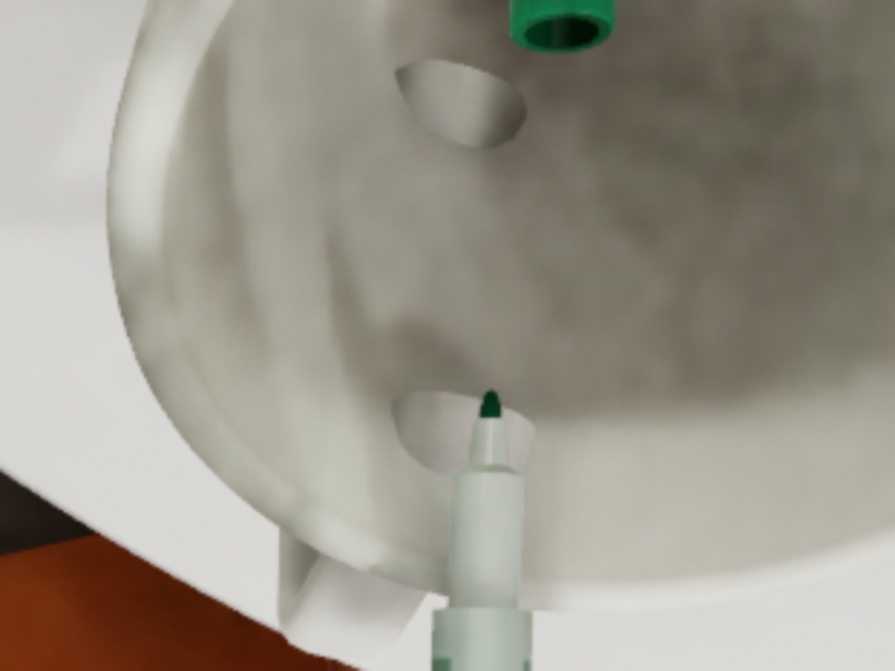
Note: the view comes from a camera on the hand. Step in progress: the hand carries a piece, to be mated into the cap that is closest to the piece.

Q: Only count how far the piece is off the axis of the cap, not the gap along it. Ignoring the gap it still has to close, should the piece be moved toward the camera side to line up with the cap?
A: No
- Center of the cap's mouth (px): (562, 33)
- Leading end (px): (491, 389)
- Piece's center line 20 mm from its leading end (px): (483, 595)
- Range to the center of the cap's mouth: 18.0 cm
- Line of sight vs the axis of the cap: 68°
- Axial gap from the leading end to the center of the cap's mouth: 34.3 mm
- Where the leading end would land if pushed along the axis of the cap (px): (502, 29)
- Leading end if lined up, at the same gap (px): (550, 392)
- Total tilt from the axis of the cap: 1°
